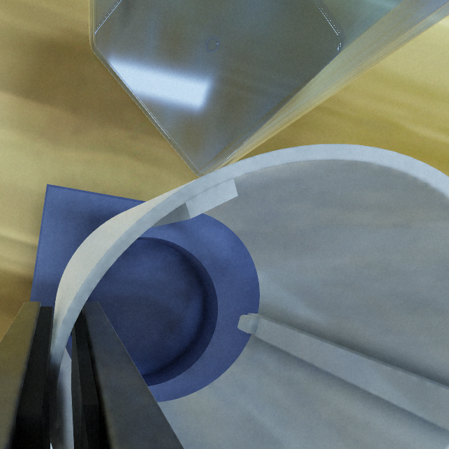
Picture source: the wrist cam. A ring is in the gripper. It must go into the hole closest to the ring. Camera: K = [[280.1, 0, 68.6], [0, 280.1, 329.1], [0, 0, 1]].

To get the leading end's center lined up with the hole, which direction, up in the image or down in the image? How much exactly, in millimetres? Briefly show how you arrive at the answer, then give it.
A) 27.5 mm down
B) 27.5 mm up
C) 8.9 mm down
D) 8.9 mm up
Leading end at [159, 315], hole at [138, 316]
Gap along the axis ≈ 44.7 mm
Pushed straight in, it lands at [140, 300]
Its miss has a component of 16.0 px up in the image
Scale that way ≈ 1.79 px/mm
Offset = 16.0 / 1.79 = 8.9 mm
Answer: C
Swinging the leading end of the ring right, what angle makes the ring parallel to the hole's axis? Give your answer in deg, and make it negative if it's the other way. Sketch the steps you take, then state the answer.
Leading end at [159, 315]
50 mm back along its center line: [232, 373]
If it were straight, that would be at [212, 357]
The difference has a component of 23.6 px right
At about 4.66 px/mm, that's 23.6 / 4.66 = 5.1 mm
Its back end leans asin(5.1 / 50) = 6° that way, so its leading end points left
Answer: 6
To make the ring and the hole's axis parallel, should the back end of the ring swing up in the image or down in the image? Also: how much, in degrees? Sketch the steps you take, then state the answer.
Leading end at [159, 315]
50 mm back along its center line: [232, 373]
If it were straight, that would be at [212, 357]
The difference has a component of 16.4 px down in the image
At about 4.27 px/mm, that's 16.4 / 4.27 = 3.8 mm
Its back end leans asin(3.8 / 50) = 4° that way, so its leading end points up in the image
Answer: 4° up
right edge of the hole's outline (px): [217, 317]
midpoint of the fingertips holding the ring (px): [61, 345]
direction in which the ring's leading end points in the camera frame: [-0.02, -0.31, 0.95]
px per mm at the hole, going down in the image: 1.8
